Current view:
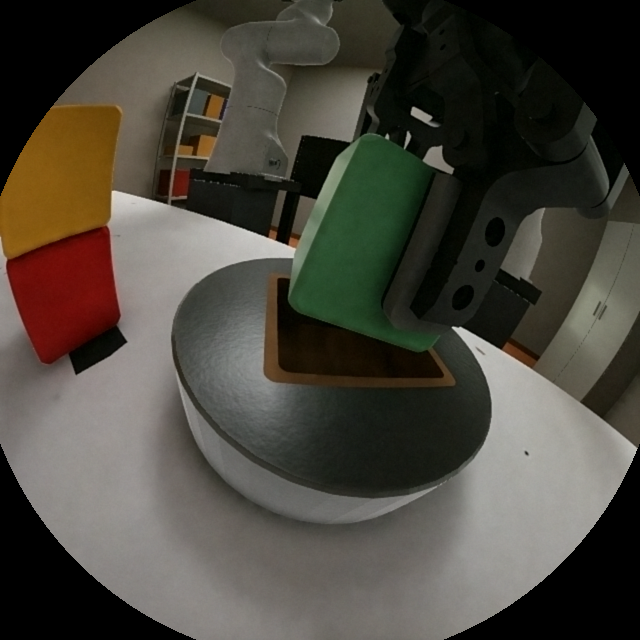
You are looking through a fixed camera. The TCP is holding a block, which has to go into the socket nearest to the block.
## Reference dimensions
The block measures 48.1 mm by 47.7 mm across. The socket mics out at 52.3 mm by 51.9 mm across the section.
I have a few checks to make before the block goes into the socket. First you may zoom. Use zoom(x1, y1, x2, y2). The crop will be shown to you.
zoom(190, 100, 520, 430)
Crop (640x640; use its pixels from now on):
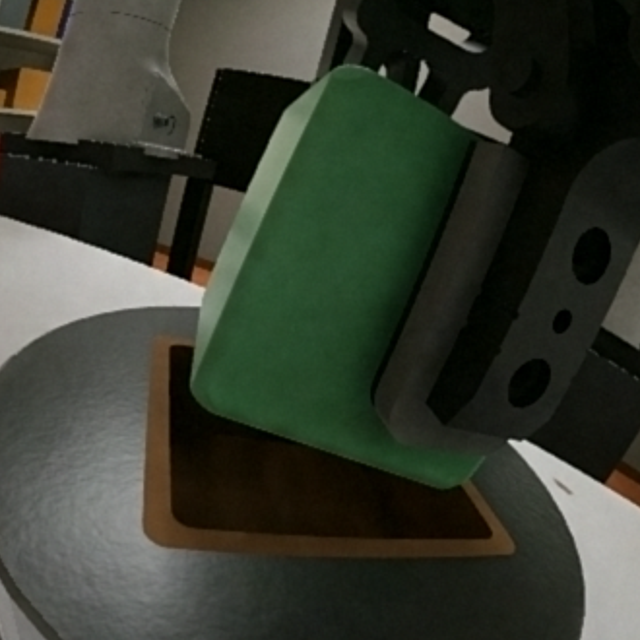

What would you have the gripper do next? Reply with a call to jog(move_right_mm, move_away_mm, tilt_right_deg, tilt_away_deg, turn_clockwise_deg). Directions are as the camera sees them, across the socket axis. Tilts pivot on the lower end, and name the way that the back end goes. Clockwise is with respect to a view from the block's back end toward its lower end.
jog(3.4, -8.1, -7, -4, -6)

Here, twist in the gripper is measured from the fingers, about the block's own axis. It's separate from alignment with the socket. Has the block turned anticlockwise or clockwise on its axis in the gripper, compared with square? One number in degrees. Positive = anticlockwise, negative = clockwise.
-6

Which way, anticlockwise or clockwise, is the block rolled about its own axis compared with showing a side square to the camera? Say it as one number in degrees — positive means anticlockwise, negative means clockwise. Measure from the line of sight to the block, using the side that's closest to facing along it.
22
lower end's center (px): x=313, y=386
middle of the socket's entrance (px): x=317, y=429
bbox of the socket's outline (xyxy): [169, 342, 498, 539]
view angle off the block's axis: 70°
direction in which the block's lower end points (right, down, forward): [-0.40, 0.79, 0.47]
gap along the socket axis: 3.7 mm
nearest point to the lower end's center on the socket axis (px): x=324, y=411
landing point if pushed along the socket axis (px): x=307, y=403
